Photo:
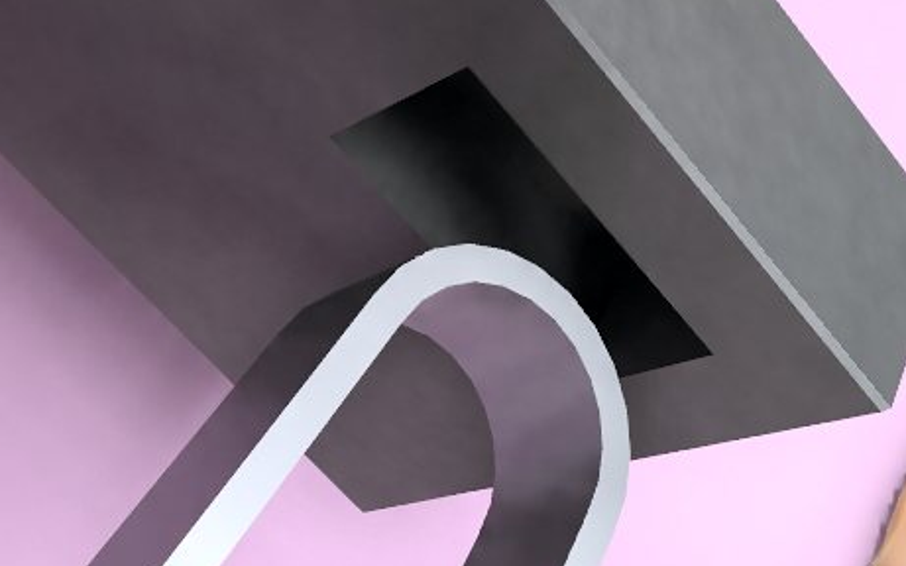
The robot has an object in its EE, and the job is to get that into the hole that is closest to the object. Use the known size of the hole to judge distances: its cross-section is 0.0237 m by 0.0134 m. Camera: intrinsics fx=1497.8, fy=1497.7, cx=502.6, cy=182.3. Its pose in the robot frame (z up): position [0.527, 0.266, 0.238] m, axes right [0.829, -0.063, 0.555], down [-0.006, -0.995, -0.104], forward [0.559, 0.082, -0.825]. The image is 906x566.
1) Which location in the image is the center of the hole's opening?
x=519, y=244
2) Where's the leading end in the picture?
x=517, y=313
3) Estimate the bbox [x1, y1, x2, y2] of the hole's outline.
[329, 66, 713, 392]
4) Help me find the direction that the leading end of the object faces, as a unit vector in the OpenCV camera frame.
[0.43, -0.64, 0.63]
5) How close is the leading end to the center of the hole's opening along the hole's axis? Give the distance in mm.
2.5 mm
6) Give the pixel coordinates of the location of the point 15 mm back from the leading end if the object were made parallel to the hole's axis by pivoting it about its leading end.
x=405, y=502
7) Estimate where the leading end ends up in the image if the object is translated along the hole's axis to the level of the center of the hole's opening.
x=533, y=285
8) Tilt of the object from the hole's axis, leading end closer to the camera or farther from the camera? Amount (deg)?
Closer, 0.6°
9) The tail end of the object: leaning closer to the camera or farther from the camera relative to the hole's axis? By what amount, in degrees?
Farther, 0.6°
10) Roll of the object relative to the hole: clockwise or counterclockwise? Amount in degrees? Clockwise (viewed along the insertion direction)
Counterclockwise, 2.3°
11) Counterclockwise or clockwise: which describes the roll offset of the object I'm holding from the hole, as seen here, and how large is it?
Counterclockwise, 2.3°.
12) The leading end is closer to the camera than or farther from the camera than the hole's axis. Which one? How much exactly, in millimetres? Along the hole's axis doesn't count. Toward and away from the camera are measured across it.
Farther, 2.8 mm
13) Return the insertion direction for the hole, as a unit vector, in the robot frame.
[0.71, 0.67, -0.23]
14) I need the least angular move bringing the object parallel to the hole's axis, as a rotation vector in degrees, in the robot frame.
[-1, 1, 0]
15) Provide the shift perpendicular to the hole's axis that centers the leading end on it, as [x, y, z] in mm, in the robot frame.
[-1.9, 2.5, 1.4]
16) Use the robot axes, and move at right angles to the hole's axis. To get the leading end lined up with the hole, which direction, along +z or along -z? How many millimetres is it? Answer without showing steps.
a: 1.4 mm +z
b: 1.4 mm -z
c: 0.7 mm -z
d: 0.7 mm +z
a
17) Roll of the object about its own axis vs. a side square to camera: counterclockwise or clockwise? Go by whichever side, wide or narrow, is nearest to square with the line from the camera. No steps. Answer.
Clockwise
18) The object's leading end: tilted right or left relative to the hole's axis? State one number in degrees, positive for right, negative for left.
0.8
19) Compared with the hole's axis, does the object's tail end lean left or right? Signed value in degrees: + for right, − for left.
-0.8
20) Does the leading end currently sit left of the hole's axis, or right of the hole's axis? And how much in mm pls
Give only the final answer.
Right, 2.1 mm
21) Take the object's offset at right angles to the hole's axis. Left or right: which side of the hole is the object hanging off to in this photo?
right
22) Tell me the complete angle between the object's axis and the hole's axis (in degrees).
1.1°
